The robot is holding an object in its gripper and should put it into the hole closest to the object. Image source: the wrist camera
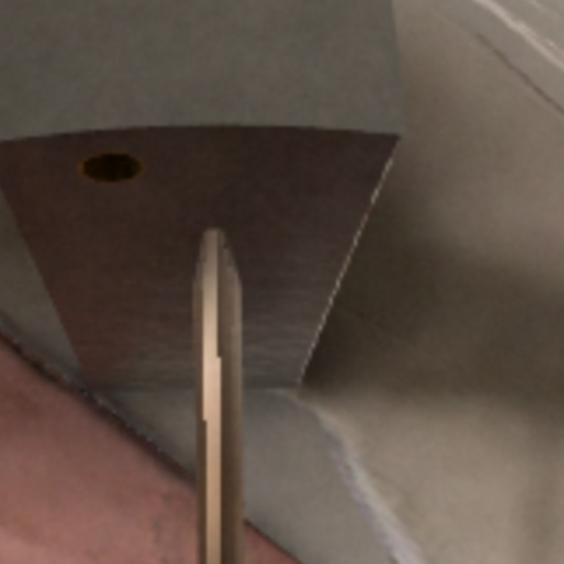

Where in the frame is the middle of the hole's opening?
(111, 168)
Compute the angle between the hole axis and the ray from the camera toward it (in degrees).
57°
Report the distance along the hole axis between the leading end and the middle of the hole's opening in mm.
2.2 mm
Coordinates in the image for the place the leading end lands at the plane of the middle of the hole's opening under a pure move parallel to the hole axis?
(215, 207)
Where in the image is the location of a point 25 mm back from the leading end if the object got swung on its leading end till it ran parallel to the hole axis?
(219, 487)
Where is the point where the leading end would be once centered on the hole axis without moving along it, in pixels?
(111, 189)
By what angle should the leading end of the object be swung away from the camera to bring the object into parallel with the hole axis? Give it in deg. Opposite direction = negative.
9
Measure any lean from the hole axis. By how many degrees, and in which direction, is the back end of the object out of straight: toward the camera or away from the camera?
9°, away from the camera
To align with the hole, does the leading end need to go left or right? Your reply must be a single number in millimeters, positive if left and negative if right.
8.2
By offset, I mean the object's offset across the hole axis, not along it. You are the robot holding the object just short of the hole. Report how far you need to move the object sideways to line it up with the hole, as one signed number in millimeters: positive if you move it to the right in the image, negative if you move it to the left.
-8.2 mm
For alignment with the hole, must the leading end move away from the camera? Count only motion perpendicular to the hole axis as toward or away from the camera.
no
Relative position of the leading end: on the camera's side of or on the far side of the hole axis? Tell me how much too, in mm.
far side, 7.5 mm
